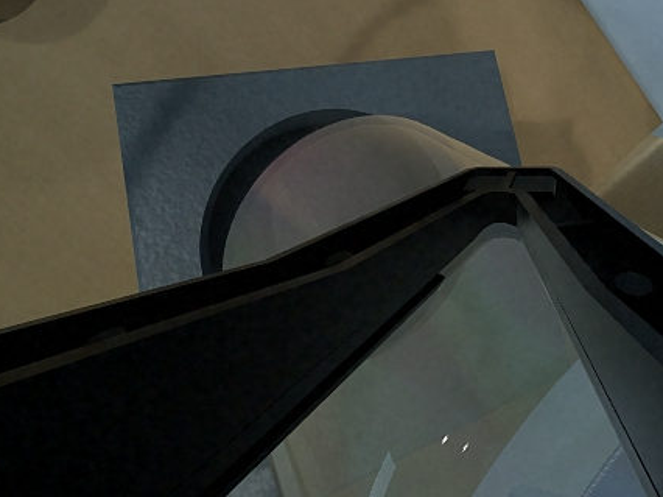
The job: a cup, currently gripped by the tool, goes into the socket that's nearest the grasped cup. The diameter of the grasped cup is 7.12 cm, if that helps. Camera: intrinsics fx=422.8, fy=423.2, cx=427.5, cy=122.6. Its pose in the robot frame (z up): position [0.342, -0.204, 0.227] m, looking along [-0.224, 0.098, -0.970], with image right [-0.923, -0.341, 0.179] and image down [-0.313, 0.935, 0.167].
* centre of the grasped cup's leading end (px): [369, 245]
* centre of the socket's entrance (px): [340, 230]
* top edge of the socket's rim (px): [345, 109]
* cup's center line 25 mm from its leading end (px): [413, 296]
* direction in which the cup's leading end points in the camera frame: [-0.51, -0.20, 0.84]
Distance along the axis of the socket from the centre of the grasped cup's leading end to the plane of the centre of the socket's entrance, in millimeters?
Unclear from nearly end-on: roughly 8 to 22 mm. A look from the side would help.
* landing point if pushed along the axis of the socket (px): [353, 241]
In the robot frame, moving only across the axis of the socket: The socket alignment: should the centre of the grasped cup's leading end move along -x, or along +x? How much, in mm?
4.8 mm +x
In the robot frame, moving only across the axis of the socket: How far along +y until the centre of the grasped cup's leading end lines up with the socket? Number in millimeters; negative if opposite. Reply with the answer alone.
-2.1
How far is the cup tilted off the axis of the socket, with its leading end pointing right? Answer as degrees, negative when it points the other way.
-10
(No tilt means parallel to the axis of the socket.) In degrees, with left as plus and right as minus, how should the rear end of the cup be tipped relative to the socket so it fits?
+10°
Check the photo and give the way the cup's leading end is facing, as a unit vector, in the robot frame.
[0.34, 0.07, -0.94]
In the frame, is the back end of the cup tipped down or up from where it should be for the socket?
down
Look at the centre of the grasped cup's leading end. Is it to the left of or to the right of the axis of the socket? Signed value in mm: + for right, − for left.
+4.1
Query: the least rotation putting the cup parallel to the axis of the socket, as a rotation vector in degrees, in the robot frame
[18, 13, 8]
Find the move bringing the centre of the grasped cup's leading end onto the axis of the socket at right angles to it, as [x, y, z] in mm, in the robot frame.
[4.8, -2.1, -0.4]
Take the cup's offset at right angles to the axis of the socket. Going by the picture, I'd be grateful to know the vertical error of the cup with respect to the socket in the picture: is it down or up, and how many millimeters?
Down, 3.3 mm
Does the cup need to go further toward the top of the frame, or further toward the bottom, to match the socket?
Further toward the top
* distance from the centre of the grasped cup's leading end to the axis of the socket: 5.3 mm
